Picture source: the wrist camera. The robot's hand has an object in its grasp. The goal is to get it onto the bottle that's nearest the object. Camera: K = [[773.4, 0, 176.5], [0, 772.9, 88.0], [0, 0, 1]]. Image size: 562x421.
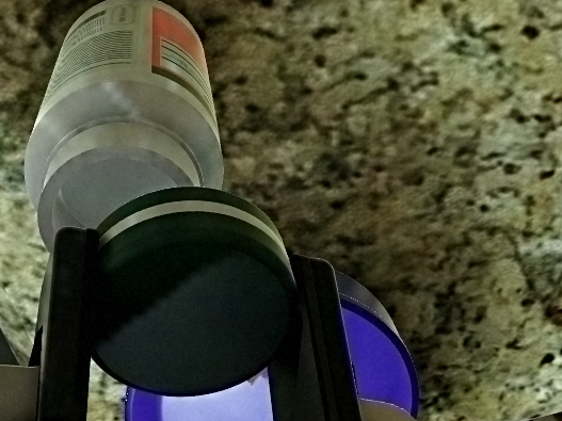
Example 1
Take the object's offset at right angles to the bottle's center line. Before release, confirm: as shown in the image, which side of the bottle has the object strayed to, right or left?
Right
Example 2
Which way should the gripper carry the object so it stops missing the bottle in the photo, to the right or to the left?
It should carry it to the left.
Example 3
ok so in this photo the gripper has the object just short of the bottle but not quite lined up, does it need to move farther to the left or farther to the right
farther to the left
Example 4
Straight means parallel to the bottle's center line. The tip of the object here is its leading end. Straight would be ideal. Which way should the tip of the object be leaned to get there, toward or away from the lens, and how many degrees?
Away from the lens, 6°
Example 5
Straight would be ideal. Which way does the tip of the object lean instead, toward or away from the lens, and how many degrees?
Toward the lens, 6°
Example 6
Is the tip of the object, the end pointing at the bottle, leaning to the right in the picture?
No
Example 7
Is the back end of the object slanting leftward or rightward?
It slants rightward.
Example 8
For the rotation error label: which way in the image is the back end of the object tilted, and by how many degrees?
Right, 3°
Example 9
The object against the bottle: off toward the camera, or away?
toward the camera
